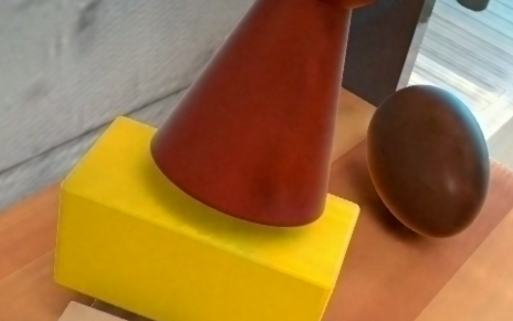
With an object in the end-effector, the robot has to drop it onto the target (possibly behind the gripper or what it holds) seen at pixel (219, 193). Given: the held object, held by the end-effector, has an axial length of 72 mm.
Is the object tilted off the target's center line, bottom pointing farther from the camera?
no
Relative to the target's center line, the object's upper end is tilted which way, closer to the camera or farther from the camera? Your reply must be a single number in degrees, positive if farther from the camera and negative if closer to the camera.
+13
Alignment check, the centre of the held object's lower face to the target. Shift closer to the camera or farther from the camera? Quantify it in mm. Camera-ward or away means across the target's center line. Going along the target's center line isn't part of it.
0.0 mm
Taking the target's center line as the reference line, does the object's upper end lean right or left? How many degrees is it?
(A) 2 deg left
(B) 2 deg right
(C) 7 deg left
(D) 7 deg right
D
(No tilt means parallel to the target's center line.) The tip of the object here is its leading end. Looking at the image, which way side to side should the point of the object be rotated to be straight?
Right
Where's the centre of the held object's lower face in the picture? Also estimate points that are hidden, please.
(238, 177)
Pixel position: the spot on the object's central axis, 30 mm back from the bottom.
(291, 44)
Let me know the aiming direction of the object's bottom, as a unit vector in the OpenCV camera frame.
[-0.38, 0.80, 0.46]
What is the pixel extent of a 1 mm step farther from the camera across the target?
2.9
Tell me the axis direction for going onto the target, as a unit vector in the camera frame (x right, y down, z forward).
[-0.25, 0.71, 0.66]
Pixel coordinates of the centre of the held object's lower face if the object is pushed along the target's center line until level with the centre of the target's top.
(232, 197)
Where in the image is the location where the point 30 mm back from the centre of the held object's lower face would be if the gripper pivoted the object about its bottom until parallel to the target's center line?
(271, 51)
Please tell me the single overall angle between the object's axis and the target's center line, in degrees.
15 deg
